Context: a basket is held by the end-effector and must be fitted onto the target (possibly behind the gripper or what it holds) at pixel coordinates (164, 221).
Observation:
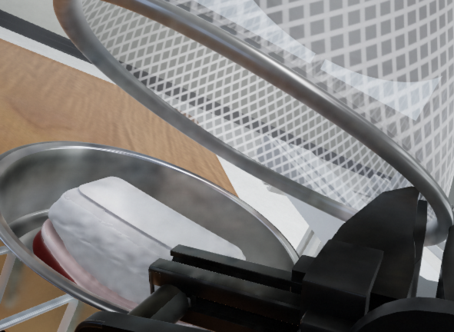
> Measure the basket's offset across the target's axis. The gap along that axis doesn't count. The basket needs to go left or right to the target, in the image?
Left
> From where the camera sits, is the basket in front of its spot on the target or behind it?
in front
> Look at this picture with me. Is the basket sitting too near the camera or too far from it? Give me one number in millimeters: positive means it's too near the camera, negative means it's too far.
+4.5 mm
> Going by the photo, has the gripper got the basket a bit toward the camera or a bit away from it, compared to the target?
A bit toward the camera, 4.5 mm.
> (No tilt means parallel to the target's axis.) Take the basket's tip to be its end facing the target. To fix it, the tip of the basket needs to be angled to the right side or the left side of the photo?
It needs to be angled to the right side.
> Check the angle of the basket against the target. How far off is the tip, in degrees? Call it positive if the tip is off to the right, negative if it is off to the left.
-5°
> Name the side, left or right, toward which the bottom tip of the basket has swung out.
left
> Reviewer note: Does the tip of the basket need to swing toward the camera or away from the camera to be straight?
The tip needs to swing 23° away from the camera.
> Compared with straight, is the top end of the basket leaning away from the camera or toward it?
Away
